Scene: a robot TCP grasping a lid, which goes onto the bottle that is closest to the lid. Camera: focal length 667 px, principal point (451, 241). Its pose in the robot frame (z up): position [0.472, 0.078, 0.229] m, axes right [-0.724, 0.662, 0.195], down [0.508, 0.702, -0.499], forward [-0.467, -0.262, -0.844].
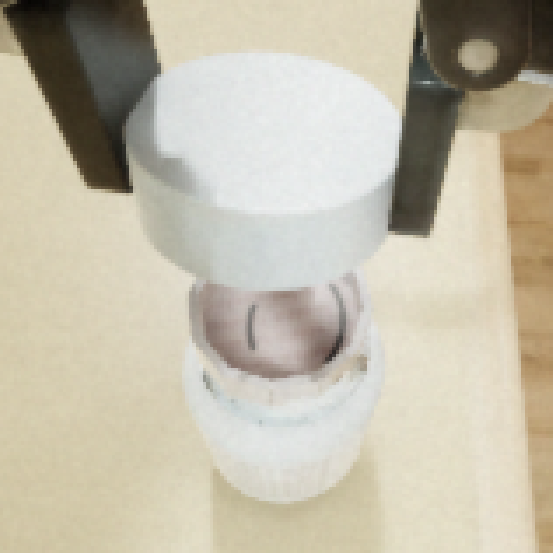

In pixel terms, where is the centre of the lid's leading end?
(272, 197)

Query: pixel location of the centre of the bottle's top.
(281, 302)

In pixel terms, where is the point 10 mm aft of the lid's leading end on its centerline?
(272, 153)

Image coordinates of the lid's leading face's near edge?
(278, 291)

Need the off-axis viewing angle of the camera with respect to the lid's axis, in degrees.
48°

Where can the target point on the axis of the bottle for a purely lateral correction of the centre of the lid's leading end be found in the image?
(278, 230)

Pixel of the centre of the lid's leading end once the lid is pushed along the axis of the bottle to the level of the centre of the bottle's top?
(276, 273)

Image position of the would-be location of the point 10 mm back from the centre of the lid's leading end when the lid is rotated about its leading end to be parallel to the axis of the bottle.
(270, 164)

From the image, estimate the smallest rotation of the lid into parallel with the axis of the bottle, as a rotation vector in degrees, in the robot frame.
[-11, 10, 0]

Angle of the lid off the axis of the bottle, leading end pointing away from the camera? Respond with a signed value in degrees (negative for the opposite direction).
-15

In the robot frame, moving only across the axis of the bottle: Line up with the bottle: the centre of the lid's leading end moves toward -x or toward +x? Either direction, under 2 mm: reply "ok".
+x

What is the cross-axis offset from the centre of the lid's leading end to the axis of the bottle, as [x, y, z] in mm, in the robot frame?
[3.1, 6.2, 0.0]

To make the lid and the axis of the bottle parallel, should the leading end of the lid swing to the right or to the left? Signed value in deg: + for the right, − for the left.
+2

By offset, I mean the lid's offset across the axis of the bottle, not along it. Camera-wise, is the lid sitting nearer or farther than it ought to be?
farther

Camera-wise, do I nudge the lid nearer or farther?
nearer

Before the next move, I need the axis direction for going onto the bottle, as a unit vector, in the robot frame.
[0.00, 0.00, -1.00]
